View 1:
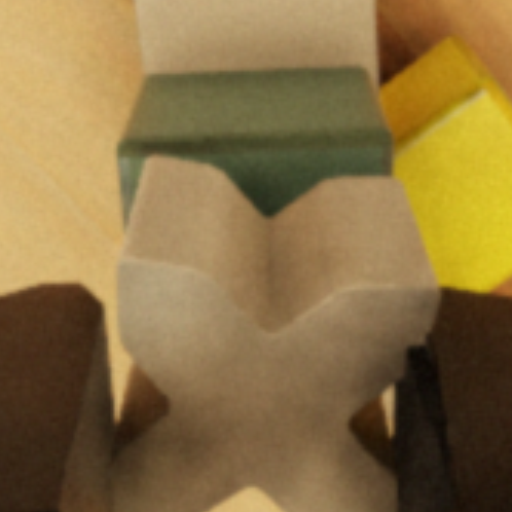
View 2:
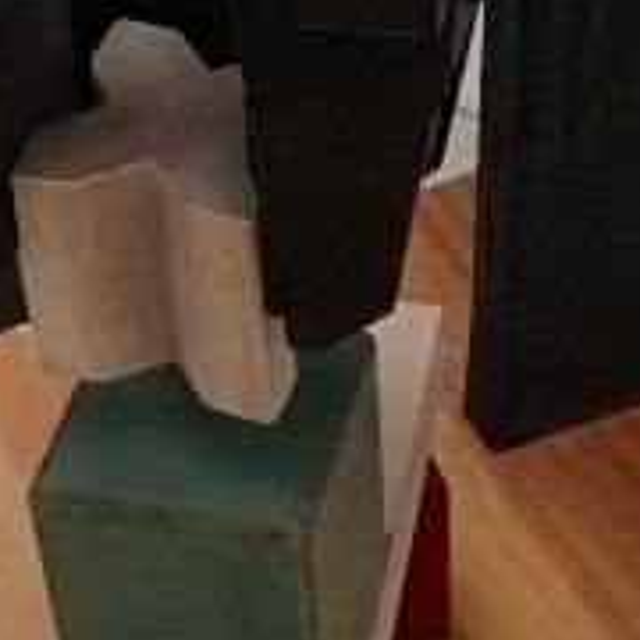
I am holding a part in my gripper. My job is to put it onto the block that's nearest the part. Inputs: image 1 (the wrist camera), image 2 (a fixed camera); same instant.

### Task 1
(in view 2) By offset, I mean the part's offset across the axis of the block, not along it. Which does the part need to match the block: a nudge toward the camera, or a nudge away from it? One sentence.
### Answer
It needs a nudge toward the camera.
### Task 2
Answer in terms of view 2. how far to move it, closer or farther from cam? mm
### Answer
closer, 2.8 mm
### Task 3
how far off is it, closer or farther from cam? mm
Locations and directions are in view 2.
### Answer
farther, 2.8 mm
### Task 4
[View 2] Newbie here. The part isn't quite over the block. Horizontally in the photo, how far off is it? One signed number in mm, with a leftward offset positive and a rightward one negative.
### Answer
-1.2 mm
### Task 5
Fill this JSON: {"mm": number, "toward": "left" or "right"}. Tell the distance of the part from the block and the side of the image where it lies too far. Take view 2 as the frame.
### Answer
{"mm": 1.2, "toward": "right"}
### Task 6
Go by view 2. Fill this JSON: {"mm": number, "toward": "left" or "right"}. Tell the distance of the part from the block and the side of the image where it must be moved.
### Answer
{"mm": 1.2, "toward": "left"}
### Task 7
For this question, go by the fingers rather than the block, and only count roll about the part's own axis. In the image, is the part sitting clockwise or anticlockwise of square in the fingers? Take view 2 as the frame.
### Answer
clockwise
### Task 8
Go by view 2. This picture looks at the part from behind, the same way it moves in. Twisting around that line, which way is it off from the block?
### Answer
Clockwise.
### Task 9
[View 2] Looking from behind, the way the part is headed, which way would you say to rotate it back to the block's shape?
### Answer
Counterclockwise.
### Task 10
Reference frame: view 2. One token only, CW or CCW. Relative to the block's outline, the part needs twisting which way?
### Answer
CCW
